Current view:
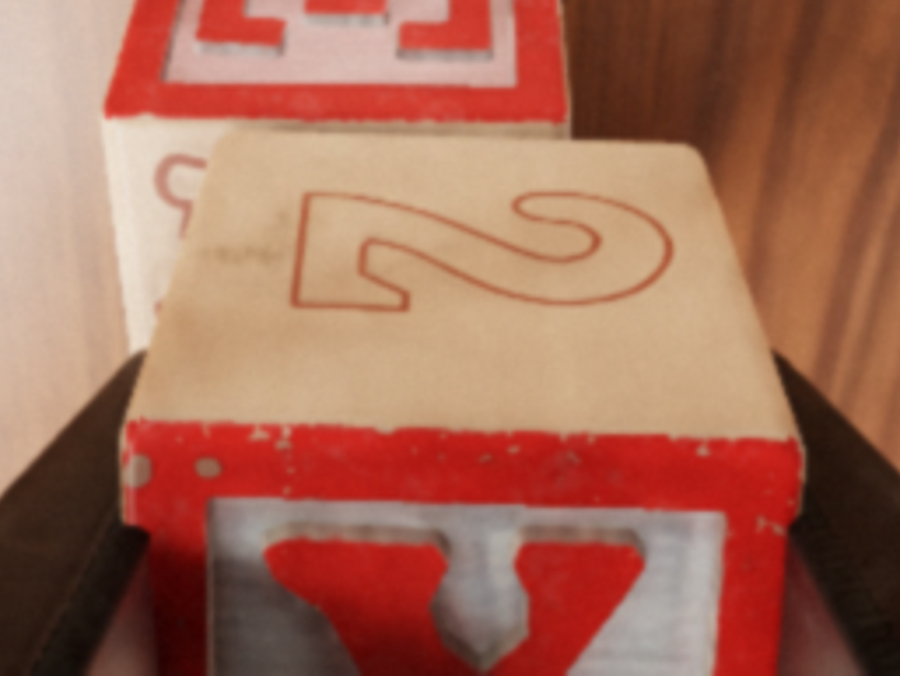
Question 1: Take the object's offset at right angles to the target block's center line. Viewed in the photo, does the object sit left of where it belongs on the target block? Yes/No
No

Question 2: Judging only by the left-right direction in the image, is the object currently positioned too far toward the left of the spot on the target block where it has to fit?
No

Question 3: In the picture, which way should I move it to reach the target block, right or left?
left

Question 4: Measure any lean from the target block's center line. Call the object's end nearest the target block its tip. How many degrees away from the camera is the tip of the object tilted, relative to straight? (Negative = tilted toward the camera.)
16.1°

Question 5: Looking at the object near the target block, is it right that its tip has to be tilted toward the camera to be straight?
Yes
